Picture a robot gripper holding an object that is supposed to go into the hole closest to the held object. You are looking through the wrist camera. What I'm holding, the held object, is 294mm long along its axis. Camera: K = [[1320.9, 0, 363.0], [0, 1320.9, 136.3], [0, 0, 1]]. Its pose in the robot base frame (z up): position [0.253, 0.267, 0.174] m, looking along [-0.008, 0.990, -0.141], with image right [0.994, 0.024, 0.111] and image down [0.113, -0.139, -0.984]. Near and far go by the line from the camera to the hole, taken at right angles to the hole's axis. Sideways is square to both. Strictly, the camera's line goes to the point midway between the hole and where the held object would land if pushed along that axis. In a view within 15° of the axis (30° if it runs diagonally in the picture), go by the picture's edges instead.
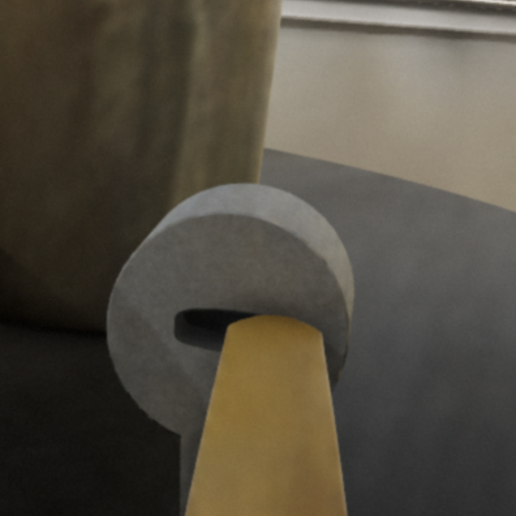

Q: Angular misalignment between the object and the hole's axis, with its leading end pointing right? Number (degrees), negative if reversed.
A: -4
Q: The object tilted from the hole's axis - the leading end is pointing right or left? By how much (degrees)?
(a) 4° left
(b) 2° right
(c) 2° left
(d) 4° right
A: a
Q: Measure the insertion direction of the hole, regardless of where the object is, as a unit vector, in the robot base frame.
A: [0.00, 1.00, 0.00]
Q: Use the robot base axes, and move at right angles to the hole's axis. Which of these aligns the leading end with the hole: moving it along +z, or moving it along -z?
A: -z
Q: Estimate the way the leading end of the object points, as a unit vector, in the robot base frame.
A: [-0.07, 1.00, 0.00]
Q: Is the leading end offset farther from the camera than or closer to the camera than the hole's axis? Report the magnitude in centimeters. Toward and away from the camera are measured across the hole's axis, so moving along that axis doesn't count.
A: 0.5 cm closer
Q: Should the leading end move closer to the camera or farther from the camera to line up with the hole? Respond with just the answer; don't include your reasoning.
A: farther
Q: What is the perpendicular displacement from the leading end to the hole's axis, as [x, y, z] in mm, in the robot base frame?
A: [-10.1, 0.0, -2.3]
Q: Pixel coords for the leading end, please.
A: (274,329)
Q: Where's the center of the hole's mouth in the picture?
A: (227,331)
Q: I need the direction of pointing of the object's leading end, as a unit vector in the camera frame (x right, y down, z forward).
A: [-0.05, -0.15, 0.99]
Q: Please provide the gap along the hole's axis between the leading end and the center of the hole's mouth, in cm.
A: 0.2
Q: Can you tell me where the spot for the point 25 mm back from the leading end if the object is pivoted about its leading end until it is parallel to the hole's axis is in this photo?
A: (262,365)
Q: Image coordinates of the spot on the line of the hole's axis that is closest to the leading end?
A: (226,333)
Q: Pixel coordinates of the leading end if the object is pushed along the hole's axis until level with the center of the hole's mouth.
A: (275,326)
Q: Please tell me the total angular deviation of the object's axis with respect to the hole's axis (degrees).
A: 4
